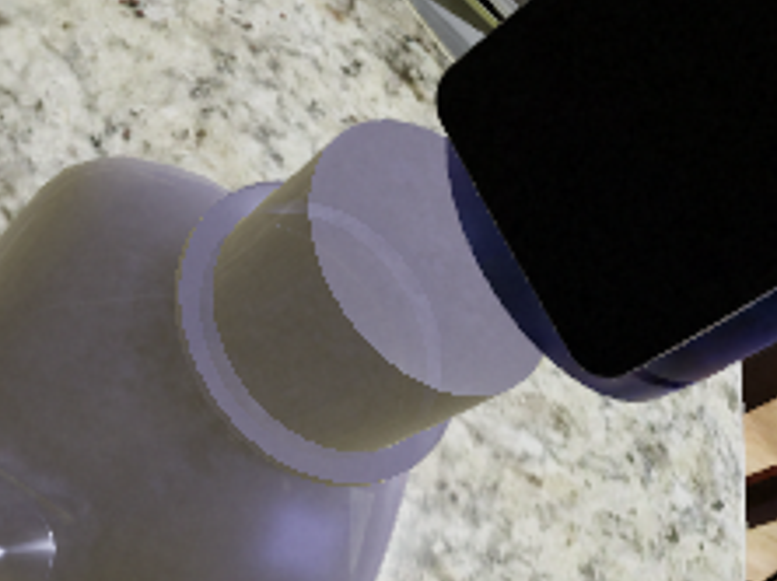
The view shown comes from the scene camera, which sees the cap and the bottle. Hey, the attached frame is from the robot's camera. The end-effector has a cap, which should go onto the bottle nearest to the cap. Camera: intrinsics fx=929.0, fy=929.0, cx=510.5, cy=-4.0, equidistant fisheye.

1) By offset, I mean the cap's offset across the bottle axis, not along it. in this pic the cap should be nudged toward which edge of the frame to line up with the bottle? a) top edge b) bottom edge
a
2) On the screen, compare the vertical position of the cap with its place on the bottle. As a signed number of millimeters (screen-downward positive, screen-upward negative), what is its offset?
+5.1 mm
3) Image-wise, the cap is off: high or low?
Low
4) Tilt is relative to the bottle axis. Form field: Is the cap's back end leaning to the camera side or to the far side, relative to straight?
The back end leans 4° to the far side.
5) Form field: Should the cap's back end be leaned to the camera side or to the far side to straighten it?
The back end should be leaned 4° to the camera side.
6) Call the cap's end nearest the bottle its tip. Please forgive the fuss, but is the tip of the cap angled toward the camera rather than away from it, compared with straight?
Yes
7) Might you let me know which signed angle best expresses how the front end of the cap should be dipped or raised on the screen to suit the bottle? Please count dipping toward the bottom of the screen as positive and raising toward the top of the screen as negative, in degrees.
+2°
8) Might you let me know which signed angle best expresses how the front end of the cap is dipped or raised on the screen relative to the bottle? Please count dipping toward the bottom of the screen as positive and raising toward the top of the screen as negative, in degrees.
-2°
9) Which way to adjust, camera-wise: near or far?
Near.
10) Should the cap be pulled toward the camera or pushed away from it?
pulled
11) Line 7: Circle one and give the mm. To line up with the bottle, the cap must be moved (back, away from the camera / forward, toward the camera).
Forward, toward the camera, 5.4 mm
